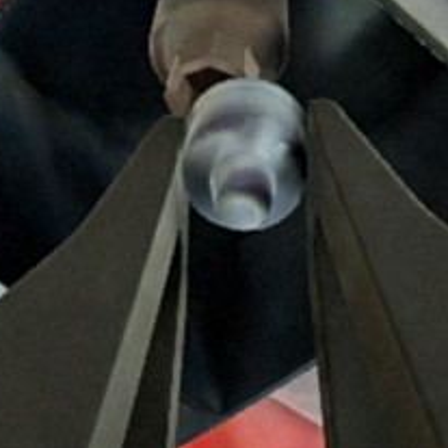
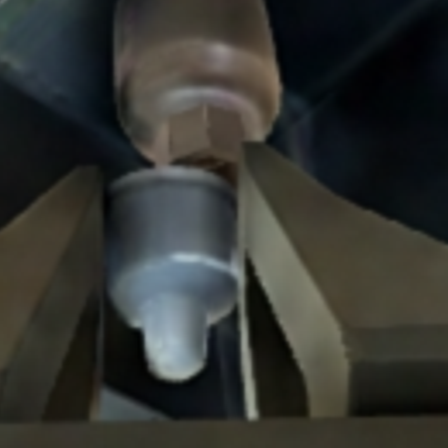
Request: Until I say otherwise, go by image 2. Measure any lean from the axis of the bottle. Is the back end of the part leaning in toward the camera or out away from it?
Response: away

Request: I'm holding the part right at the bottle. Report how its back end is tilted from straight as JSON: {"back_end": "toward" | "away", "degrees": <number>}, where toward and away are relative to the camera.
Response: {"back_end": "away", "degrees": 11}

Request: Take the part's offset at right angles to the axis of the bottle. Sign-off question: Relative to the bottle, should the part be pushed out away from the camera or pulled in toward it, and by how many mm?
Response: Out away from the camera, 3.1 mm

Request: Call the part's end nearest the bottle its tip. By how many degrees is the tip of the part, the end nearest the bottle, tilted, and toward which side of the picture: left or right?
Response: 2° to the right

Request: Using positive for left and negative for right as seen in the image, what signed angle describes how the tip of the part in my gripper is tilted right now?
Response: -2°

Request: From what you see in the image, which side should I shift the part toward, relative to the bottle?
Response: The right

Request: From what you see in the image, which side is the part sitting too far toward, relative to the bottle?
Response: The left

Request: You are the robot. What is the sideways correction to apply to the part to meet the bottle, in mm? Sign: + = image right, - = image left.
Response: +5.3 mm
